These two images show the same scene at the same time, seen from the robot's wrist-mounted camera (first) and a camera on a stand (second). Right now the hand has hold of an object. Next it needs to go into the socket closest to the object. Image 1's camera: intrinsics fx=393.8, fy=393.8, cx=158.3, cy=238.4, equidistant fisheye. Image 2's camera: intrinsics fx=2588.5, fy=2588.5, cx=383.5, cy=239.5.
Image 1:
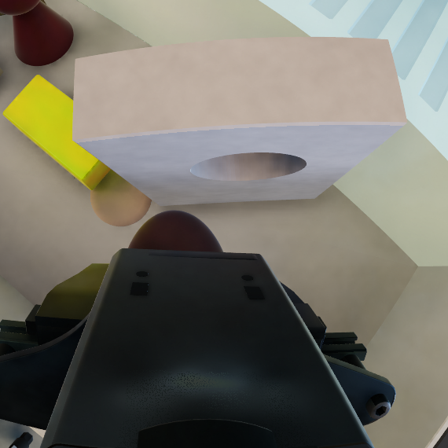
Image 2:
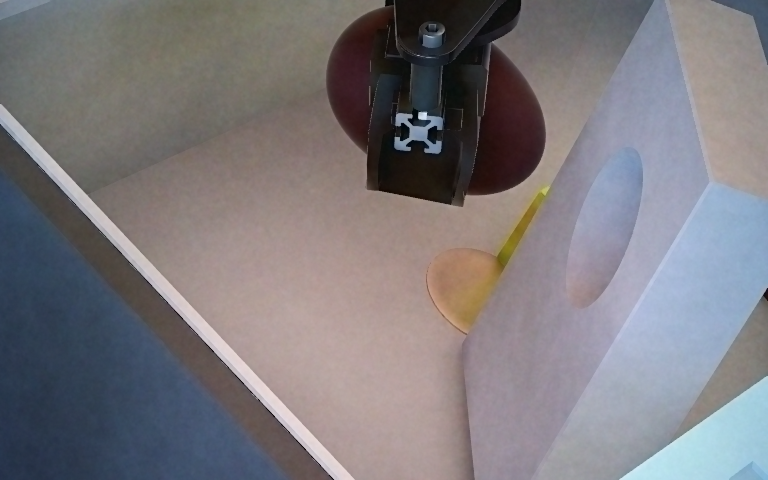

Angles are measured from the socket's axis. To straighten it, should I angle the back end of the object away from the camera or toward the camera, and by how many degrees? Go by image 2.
Away from the camera, 10 degrees
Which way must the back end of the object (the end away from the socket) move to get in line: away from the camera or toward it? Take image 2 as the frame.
Away from the camera
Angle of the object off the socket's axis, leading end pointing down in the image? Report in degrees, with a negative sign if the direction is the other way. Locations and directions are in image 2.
12
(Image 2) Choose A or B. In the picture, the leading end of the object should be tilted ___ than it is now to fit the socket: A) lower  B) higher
B
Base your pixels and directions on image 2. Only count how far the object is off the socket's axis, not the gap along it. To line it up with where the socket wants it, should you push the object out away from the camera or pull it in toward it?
Pull in
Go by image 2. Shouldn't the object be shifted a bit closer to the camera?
Yes
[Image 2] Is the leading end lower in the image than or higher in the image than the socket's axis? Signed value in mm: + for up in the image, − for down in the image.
9
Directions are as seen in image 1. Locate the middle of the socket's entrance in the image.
(248, 168)
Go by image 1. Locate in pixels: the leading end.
(172, 212)
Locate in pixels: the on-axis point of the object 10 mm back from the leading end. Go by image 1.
(173, 239)
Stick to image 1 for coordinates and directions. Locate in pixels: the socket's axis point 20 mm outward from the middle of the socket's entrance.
(252, 226)
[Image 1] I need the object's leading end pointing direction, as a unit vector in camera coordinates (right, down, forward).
[-0.02, -0.95, 0.32]
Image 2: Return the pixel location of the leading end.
(532, 163)
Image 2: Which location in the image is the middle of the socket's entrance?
(603, 227)
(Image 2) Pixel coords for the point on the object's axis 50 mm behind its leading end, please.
(370, 62)
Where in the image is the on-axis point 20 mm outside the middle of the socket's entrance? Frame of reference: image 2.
(526, 201)
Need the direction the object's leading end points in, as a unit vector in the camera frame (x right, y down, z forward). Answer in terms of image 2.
[0.78, 0.46, 0.41]
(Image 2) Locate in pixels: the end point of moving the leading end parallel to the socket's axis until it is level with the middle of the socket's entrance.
(581, 180)
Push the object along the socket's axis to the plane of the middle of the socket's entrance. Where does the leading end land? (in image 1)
(171, 176)
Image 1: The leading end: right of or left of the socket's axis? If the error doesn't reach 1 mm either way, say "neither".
Left
